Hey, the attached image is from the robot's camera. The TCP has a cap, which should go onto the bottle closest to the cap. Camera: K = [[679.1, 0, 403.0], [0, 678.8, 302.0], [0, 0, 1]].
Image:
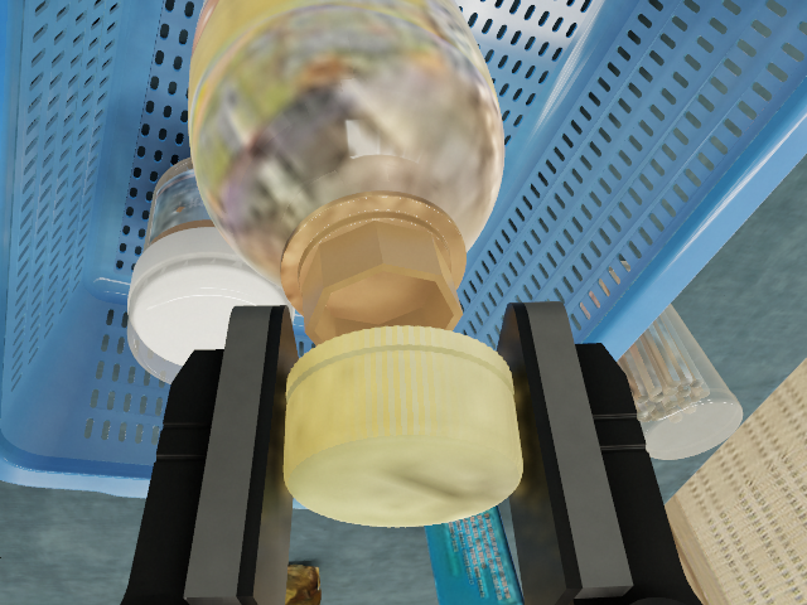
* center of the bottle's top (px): (385, 322)
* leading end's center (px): (399, 389)
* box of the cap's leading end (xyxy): [286, 324, 512, 438]
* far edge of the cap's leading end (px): (410, 438)
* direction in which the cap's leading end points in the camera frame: [-0.03, -0.80, 0.60]
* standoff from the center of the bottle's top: 17 mm
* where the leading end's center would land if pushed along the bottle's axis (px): (383, 302)
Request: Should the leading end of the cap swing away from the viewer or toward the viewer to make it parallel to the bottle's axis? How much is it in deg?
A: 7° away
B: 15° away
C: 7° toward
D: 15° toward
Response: A
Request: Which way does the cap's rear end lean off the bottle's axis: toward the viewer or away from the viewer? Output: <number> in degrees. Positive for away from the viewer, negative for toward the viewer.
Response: 7
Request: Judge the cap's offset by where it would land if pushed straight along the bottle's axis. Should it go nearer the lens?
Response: No
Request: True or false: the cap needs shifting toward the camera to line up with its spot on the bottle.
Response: False
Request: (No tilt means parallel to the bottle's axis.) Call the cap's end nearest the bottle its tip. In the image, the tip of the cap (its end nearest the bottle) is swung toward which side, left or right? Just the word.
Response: right
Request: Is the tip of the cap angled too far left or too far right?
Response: Too far right
